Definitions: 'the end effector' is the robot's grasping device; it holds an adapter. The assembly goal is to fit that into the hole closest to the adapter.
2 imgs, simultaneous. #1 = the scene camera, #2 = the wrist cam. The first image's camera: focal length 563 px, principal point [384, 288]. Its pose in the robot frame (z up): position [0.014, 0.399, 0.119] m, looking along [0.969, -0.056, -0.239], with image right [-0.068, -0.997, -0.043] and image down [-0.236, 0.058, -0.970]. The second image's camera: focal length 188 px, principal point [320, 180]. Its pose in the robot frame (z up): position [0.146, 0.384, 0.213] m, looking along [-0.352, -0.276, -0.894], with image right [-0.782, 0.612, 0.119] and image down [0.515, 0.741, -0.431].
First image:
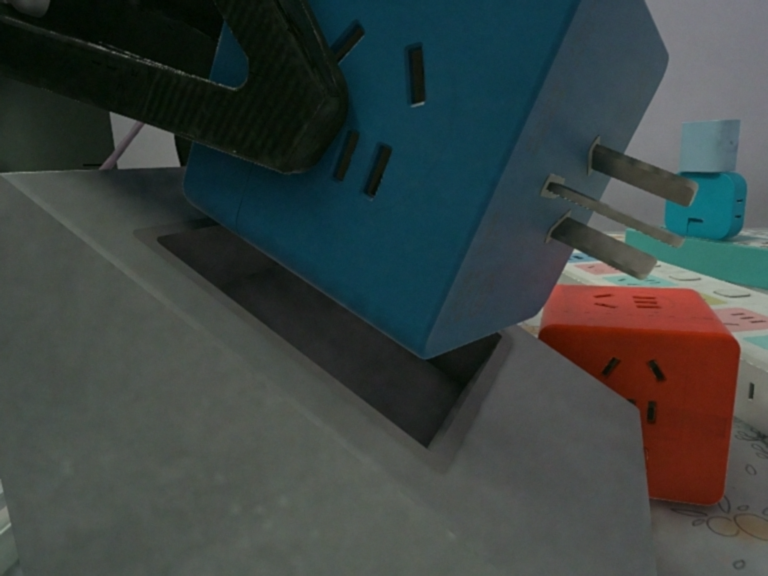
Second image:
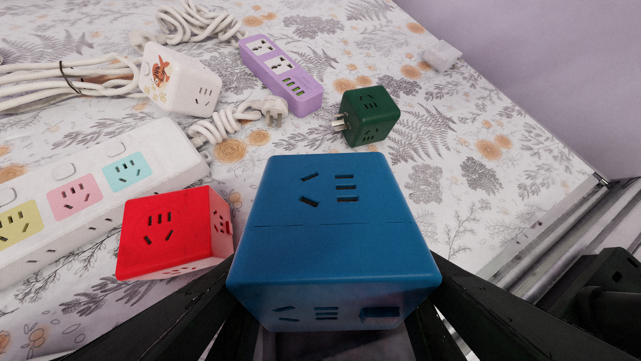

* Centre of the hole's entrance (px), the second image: [323, 279]
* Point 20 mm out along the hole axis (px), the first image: [403, 221]
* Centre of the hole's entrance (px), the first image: [359, 296]

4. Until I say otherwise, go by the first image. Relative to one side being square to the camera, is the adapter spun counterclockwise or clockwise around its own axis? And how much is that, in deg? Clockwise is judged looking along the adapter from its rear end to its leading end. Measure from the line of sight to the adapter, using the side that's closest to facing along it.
Clockwise, 29.8 deg
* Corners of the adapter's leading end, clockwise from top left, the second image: [286, 226], [367, 223], [392, 330], [271, 332]

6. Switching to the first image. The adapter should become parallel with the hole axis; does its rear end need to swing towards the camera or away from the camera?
Towards

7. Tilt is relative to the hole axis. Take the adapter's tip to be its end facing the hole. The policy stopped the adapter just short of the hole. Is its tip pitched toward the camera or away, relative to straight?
Its tip is pitched toward the camera.
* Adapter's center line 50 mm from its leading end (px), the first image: [471, 22]
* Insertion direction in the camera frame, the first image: [-0.48, 0.79, 0.39]

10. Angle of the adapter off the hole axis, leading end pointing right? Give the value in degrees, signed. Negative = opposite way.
8.2
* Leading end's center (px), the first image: [374, 265]

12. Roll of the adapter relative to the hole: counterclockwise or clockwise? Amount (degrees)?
Clockwise, 13.4 deg
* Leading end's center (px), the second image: [328, 267]
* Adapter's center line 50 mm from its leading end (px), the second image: [328, 212]
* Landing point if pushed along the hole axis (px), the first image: [354, 300]
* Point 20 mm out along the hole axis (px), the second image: [322, 258]
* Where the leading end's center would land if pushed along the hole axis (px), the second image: [329, 277]

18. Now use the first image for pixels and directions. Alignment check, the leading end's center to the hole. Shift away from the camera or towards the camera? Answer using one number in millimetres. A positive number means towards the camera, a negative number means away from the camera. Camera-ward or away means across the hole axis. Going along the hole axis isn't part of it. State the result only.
-4

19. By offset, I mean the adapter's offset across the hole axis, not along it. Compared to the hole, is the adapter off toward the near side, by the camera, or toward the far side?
Toward the near side, 4 mm.
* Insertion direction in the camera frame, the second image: [0.03, 0.84, 0.54]
